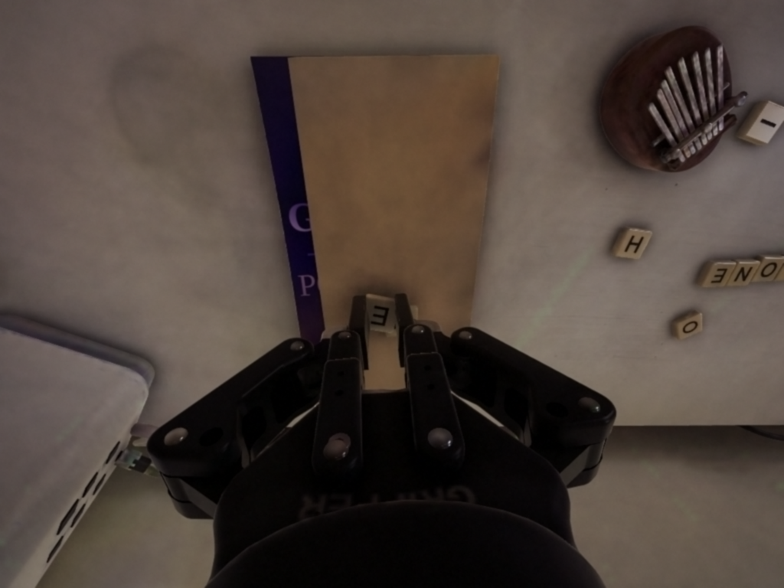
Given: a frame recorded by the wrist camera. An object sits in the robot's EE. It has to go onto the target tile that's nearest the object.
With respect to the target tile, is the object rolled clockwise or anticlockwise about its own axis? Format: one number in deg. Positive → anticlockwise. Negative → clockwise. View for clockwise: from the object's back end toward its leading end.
-14.8
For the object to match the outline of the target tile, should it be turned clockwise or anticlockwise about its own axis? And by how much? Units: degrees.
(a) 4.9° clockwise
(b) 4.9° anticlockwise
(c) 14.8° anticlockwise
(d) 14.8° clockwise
c
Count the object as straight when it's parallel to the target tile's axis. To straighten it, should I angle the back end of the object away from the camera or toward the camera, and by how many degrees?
Away from the camera, 5.6 degrees
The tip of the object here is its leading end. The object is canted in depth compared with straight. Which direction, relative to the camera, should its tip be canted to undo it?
Toward the camera
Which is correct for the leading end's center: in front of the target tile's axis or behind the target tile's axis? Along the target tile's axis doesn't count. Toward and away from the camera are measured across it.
In front
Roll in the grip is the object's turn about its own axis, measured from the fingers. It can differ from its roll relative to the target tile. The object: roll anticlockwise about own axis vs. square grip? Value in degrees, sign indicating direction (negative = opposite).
-15.7
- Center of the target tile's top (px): [402, 323]
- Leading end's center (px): [379, 311]
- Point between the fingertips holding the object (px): [380, 311]
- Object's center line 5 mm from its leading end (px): [379, 315]
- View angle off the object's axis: 25.5°
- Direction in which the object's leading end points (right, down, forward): [-0.06, -0.38, 0.92]
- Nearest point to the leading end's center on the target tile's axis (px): [403, 327]
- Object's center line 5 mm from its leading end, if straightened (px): [380, 316]
